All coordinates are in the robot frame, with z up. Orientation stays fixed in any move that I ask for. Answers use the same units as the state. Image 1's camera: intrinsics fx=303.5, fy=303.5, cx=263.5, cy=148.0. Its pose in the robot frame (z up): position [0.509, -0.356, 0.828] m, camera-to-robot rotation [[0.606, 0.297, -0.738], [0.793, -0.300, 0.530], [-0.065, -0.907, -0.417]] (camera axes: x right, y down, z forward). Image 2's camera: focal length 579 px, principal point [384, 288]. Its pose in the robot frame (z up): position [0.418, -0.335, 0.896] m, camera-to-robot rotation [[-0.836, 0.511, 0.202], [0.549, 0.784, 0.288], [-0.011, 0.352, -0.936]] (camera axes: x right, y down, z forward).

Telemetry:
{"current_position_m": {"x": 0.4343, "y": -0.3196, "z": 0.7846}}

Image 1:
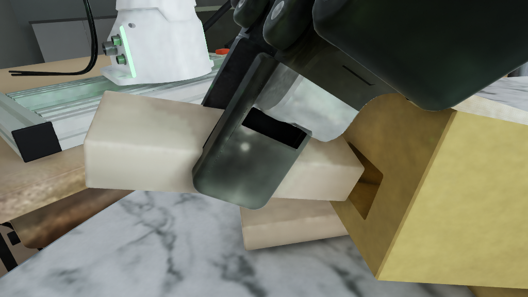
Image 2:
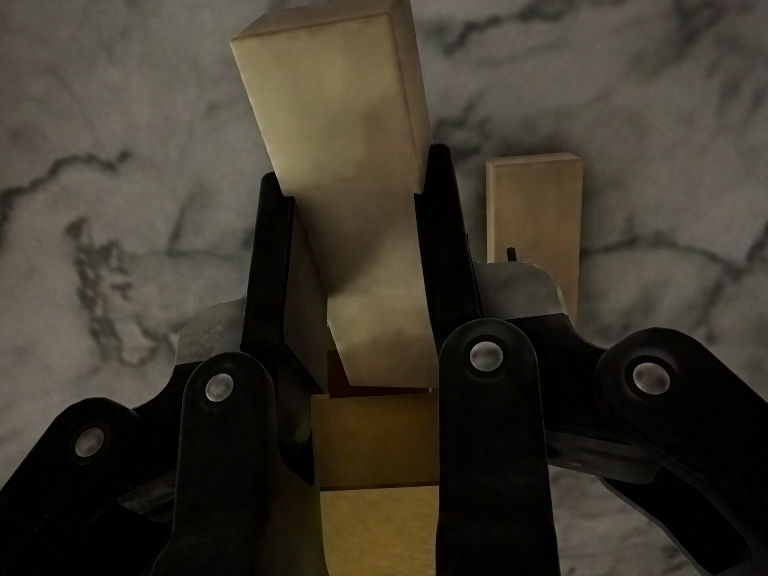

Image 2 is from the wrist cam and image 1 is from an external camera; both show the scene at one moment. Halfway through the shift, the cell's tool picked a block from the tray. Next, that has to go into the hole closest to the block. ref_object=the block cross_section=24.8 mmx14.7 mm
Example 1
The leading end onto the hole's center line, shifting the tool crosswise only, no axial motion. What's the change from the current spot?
{"x": 0.0068, "y": -0.0043, "z": -0.0013}
